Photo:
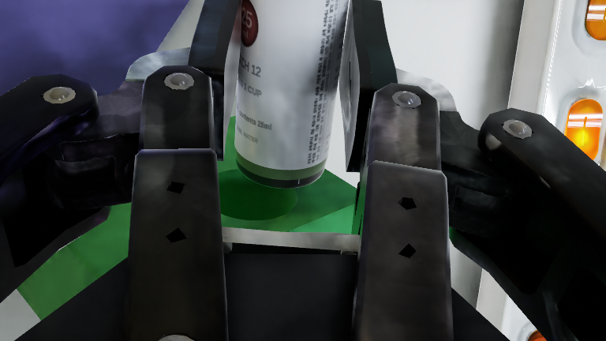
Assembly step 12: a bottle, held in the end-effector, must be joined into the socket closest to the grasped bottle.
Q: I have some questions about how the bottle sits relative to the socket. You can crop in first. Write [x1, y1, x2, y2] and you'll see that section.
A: [110, 0, 430, 320]
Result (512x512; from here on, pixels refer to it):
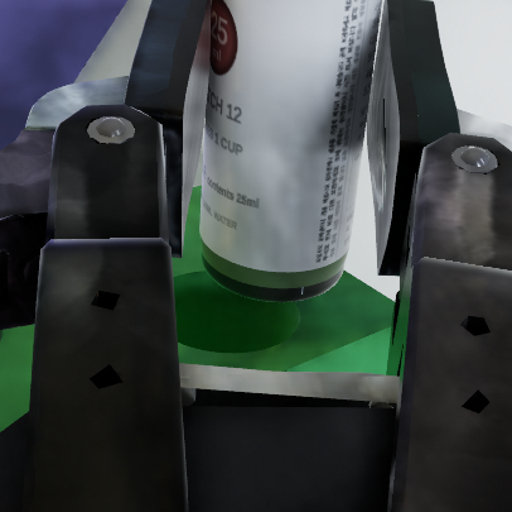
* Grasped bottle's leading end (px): (272, 269)
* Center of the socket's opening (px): (223, 309)
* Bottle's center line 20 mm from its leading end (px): (282, 158)
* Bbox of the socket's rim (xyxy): [145, 270, 299, 353]
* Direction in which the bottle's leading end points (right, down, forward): [-0.10, 0.85, 0.52]
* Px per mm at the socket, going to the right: 6.1
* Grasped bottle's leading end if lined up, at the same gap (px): (227, 268)
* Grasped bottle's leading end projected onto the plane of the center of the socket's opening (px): (267, 310)

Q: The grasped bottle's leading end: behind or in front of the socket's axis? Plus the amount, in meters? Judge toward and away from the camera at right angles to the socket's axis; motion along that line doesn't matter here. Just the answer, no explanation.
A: Behind, 0.0011 m

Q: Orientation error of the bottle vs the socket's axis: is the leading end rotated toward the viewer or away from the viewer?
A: Away

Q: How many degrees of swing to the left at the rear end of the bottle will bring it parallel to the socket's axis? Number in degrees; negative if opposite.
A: -1.3
